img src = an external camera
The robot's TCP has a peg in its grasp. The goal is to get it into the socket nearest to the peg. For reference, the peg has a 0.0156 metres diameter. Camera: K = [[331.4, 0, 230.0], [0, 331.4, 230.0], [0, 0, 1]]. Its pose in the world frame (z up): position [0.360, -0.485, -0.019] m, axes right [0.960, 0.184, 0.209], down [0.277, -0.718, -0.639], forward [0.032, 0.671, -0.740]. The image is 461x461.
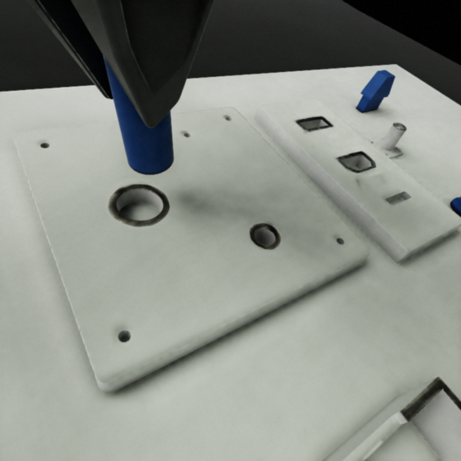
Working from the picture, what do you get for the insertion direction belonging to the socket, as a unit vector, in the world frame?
[0.00, 0.00, -1.00]
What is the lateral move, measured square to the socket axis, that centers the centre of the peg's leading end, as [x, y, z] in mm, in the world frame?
[-2.1, -4.3, 0.0]
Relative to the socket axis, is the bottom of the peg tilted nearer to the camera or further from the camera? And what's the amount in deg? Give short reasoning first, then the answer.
If it were straight, the peg would be seen about 52° from end-on
It's seen about 46° from end-on
Its back end leans 52 - 46 = 6° nearer to the camera, so its bottom points further from the camera
Answer: further, 6 deg
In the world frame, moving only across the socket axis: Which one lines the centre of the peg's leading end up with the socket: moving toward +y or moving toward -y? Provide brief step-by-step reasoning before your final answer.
Move to the right ≈ -3.4 mm, along [0.94, 0.33, 0.00]
Move further from the camera ≈ -3.4 mm, along [-0.33, 0.94, 0.00]
y: -3.4 × 0.33 + -3.4 × 0.94 = -4.3 mm
Answer: -y
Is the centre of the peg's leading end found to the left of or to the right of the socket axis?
right
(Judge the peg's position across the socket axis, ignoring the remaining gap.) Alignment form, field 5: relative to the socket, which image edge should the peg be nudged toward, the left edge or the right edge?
Left edge
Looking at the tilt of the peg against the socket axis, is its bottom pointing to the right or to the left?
right
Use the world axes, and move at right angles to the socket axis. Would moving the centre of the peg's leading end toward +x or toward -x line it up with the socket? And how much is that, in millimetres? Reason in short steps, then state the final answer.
Move to the right ≈ -3.4 mm, along [0.94, 0.33, 0.00]
Move further from the camera ≈ -3.4 mm, along [-0.33, 0.94, 0.00]
x: -3.4 × 0.94 + -3.4 × -0.33 = -2.1 mm
Answer: -x, 2.1 mm
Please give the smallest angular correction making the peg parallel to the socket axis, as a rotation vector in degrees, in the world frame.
[-9, 5, 0]
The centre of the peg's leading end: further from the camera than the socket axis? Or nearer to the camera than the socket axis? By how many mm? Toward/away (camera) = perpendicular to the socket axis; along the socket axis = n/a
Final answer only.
further, 3.4 mm
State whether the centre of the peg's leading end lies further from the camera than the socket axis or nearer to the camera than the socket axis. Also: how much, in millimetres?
further, 3.4 mm
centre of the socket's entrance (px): [140, 203]
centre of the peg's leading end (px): [151, 159]
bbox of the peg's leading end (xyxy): [127, 143, 173, 175]
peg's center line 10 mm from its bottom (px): [147, 136]
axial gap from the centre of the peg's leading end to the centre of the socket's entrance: 18.9 mm
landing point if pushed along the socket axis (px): [149, 197]
